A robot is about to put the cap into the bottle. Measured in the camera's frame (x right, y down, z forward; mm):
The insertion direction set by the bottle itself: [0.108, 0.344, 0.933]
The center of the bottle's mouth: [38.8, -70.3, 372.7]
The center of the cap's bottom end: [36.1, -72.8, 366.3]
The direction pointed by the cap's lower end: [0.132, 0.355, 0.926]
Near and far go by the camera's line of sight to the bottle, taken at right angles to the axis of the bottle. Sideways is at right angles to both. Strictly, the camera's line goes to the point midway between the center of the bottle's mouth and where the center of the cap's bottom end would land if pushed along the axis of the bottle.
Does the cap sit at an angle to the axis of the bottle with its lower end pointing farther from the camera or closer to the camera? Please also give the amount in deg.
closer, 1°

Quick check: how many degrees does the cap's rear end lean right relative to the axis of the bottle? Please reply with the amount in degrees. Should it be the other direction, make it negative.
-1

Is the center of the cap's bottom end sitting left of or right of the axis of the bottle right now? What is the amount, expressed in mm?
left, 2.0 mm
